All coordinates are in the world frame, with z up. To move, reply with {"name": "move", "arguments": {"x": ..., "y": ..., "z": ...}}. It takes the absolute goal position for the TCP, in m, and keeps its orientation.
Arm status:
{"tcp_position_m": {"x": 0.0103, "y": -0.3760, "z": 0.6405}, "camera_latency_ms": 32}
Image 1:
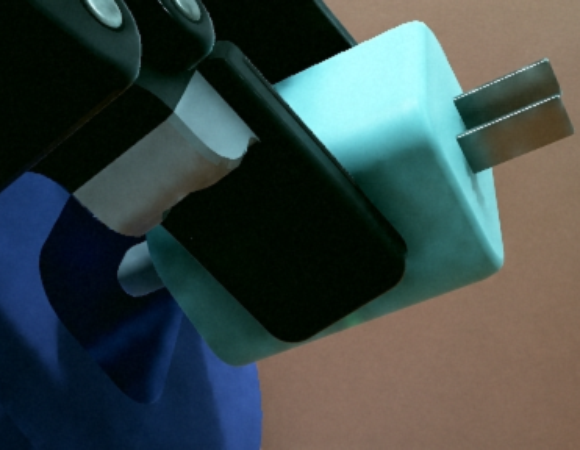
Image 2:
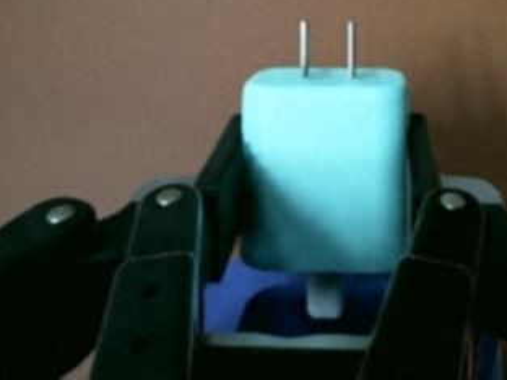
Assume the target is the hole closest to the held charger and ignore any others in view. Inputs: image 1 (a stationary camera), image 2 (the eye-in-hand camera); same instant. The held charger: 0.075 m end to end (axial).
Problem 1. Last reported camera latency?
32 ms
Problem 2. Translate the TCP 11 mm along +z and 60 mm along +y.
{"name": "move", "arguments": {"x": 0.0103, "y": -0.3160, "z": 0.6515}}
